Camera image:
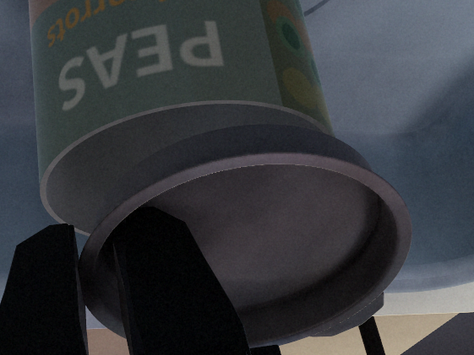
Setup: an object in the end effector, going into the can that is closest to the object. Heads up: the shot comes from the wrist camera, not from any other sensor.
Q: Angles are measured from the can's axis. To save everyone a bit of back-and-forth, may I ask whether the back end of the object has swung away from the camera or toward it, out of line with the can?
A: Toward
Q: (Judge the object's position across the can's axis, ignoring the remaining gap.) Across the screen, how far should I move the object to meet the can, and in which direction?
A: 8.2 mm to the left
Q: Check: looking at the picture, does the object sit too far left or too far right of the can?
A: Too far right
